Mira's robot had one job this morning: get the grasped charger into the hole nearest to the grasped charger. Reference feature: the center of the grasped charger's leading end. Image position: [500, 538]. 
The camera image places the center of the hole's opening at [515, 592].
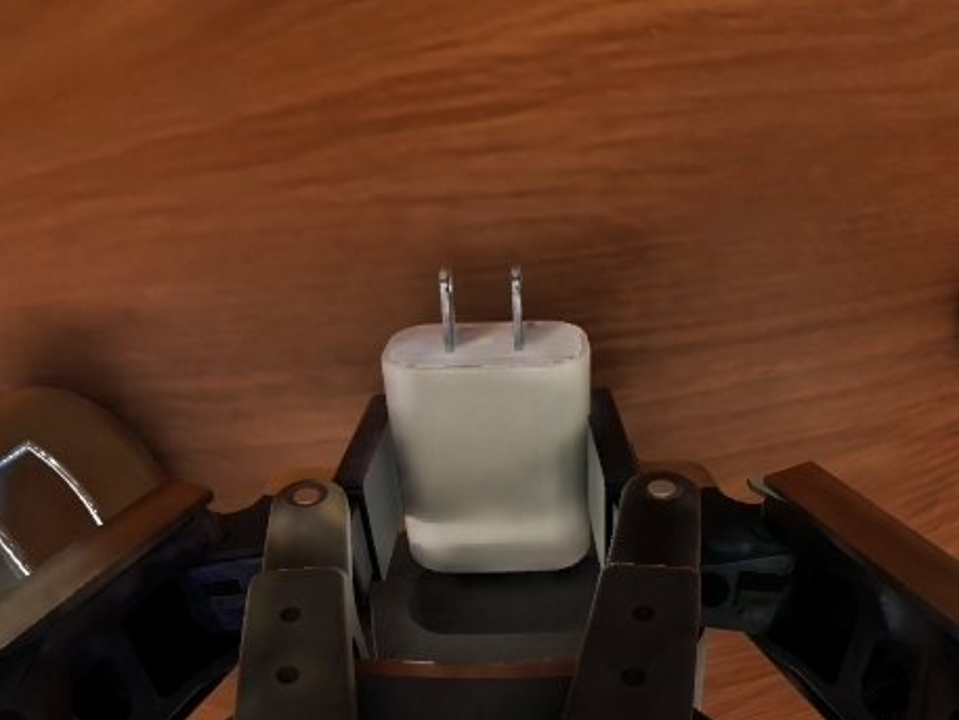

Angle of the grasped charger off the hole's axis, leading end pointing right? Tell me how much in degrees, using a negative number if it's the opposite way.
-0.4
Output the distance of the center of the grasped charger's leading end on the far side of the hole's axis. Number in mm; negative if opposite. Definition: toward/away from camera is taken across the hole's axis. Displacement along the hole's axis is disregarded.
16.2
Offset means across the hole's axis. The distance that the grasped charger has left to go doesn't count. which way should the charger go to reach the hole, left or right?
right
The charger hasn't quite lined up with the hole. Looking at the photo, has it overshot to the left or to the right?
It has overshot to the left.
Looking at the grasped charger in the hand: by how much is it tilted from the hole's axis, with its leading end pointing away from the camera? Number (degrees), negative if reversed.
8.4
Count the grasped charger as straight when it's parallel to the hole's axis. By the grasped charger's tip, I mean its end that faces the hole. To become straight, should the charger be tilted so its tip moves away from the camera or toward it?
It should be tilted so its tip moves toward the camera.
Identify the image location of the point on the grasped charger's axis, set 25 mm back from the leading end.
[492, 443]
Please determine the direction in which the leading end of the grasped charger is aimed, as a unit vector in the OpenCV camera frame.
[0.02, 0.97, 0.24]
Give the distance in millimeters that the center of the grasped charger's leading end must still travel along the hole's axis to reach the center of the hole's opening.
3.6 mm
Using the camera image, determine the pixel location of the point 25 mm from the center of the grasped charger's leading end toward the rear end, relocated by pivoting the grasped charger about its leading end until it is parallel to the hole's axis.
[491, 435]
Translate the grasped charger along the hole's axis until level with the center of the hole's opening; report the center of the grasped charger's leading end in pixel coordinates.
[501, 551]
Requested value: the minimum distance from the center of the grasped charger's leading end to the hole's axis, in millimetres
16.3
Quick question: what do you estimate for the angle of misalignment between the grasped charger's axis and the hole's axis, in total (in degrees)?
8.4
